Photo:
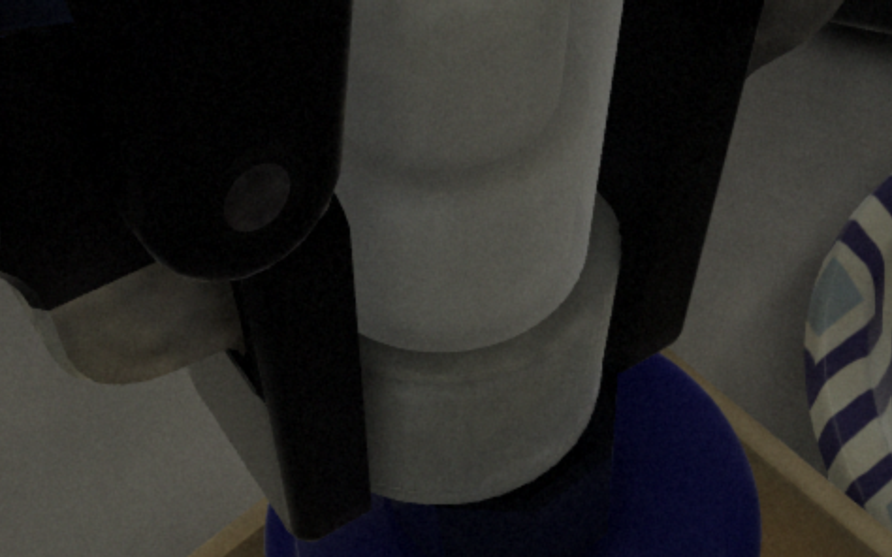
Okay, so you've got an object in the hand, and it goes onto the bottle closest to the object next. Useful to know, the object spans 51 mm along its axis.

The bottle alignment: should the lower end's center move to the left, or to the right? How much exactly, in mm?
5 mm right
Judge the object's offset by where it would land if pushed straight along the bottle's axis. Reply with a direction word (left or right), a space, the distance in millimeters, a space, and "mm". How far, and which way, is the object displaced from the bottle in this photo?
left 5 mm
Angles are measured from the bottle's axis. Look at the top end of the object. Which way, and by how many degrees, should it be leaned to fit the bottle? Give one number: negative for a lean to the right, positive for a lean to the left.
+5°
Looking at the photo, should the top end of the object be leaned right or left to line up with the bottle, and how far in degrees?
Left, 5°
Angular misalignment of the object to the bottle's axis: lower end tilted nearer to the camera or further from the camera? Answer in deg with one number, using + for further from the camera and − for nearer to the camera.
-1
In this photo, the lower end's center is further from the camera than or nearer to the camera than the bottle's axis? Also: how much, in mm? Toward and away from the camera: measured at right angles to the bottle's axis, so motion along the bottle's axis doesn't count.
3 mm further
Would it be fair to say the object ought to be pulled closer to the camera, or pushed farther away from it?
pulled
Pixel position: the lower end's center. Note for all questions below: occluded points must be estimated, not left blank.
(440, 368)
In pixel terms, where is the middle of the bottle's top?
(496, 408)
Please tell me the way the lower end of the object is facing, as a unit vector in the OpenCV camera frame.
[0.03, 0.44, 0.90]
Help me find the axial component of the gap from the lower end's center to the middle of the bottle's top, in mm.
3
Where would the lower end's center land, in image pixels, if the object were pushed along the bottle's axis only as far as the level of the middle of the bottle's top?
(443, 390)
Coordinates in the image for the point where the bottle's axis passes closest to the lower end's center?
(494, 386)
